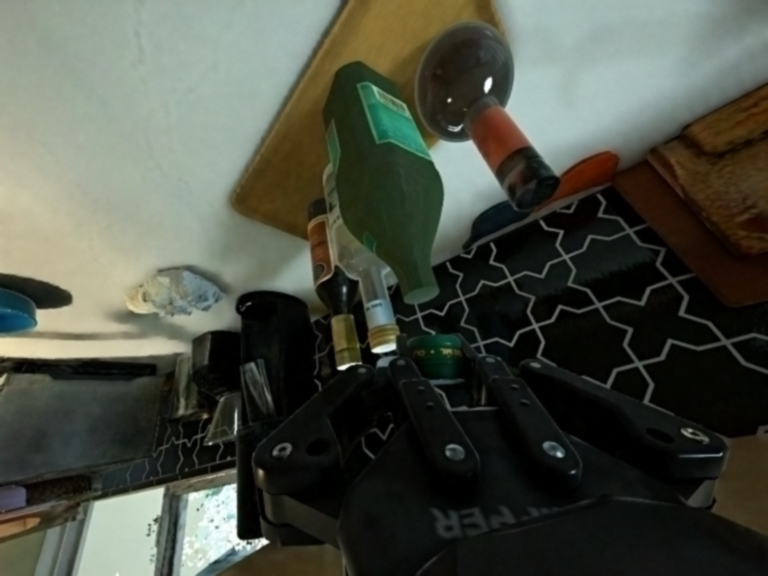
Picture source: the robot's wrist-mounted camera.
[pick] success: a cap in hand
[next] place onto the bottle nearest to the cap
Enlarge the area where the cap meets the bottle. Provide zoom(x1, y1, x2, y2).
zoom(340, 230, 510, 400)
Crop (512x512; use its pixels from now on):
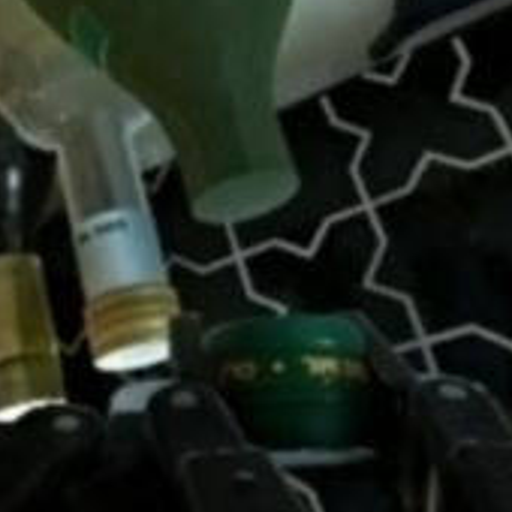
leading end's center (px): (278, 334)
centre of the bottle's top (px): (245, 198)
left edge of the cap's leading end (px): (200, 340)
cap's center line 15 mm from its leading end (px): (287, 413)
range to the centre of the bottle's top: 17.6 cm
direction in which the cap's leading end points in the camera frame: [-0.02, -0.90, 0.43]
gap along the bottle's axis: 33.7 mm
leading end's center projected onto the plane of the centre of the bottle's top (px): (231, 184)
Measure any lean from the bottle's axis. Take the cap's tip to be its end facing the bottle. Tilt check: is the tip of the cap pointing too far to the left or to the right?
right
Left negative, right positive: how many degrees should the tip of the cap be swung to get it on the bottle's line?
-11°
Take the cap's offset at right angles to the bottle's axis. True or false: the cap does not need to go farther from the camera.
False
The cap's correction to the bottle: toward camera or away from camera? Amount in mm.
Away from camera, 9.6 mm.
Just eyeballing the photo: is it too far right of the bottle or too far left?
It's too far left.
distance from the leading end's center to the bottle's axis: 9.8 mm
